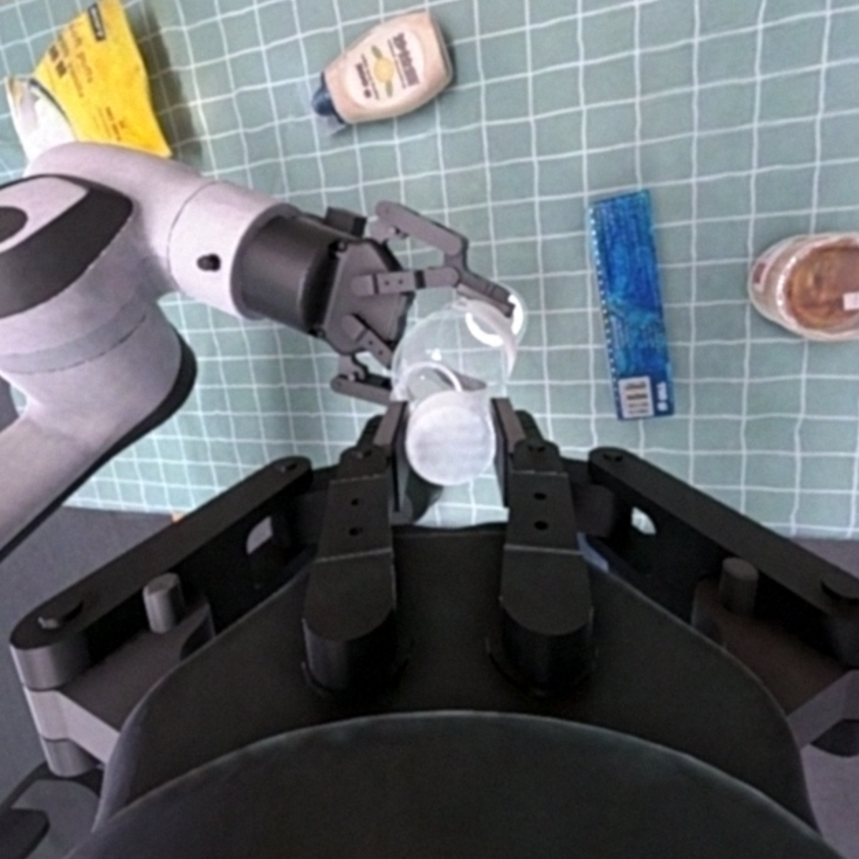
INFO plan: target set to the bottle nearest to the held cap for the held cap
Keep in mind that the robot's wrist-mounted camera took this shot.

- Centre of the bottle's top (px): [419, 406]
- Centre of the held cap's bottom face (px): [450, 428]
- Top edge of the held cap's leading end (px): [450, 389]
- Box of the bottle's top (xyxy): [389, 376, 449, 435]
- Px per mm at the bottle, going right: 2.3
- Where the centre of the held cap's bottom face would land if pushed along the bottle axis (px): [462, 408]
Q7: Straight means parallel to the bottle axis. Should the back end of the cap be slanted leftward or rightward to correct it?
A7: It should be slanted leftward.
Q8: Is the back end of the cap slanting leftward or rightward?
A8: It slants rightward.
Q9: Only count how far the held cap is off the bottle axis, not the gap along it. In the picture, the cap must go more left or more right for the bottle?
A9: More left
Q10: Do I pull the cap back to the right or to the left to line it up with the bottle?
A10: left
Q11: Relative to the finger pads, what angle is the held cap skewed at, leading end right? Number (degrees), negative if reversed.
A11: -0.7
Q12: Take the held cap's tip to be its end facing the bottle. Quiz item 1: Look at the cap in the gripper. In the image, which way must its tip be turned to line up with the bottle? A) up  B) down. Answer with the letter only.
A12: B
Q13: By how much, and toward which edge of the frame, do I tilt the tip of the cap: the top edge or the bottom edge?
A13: 4.1° toward the bottom edge
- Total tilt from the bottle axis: 15.7 degrees
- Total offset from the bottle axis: 18 mm
